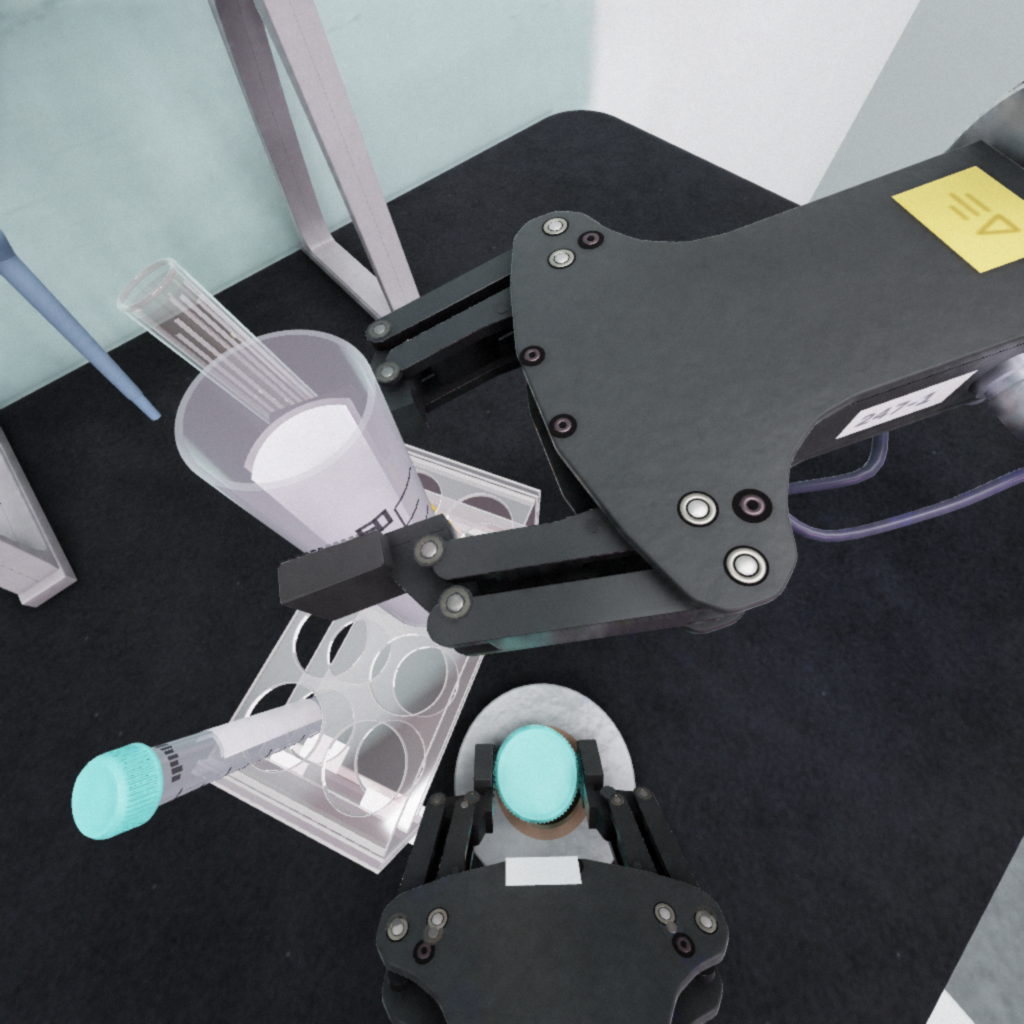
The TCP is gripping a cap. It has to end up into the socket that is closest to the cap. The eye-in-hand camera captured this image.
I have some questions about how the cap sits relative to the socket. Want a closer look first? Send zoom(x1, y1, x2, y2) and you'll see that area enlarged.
zoom(450, 660, 650, 860)
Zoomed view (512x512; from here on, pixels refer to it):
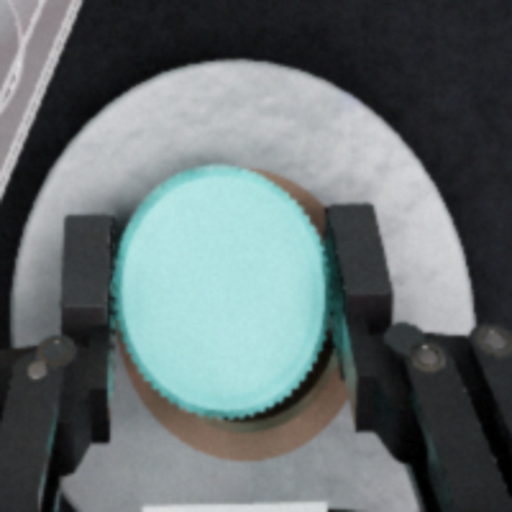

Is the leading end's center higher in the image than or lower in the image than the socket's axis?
Higher

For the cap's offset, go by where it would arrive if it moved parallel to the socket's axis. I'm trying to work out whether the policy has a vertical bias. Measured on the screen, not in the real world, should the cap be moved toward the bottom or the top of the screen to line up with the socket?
Bottom

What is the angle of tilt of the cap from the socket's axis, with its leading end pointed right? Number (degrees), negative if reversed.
-1
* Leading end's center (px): [220, 282]
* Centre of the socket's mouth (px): [241, 307]
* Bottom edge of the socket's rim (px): [244, 433]
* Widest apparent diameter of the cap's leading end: 244 px
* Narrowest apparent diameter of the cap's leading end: 210 px
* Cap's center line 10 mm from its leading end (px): [222, 286]
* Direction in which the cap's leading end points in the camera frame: [0.01, 0.45, 0.89]
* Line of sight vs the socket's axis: 6°

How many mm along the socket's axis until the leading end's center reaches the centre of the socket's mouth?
Can't tell exactly from nearly end-on: about 1 to 24 mm. A look from the side would help.
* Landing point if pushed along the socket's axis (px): [218, 276]
